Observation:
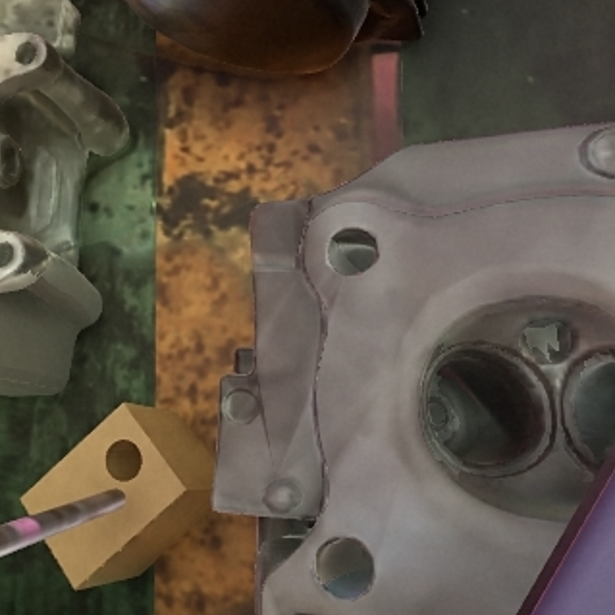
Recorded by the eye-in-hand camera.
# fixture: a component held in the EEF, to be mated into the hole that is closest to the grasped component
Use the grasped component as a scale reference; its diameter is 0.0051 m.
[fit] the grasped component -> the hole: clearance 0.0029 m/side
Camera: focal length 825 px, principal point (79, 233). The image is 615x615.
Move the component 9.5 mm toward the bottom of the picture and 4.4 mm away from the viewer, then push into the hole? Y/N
No. That move goes the wrong way. Swing the component's back end 5° toward the top of the picture and 8° away from the viewer, pivoting on its leading end. Move the component 9.5 mm toward the top of the picture and 4.4 mm away from the viewer. Then slide it straight in.
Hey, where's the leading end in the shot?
(117, 498)
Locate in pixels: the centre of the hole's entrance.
(123, 460)
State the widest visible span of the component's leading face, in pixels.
21 px
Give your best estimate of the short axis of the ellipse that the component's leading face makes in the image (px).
19 px
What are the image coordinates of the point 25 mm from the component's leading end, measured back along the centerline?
(84, 510)
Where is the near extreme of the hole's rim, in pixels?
(142, 460)
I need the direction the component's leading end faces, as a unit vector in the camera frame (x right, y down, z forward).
[0.34, 0.19, 0.92]
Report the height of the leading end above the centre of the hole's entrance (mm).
12.9 mm
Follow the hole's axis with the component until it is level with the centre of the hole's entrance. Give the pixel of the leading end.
(138, 497)
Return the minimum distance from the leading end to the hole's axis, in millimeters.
10.5 mm
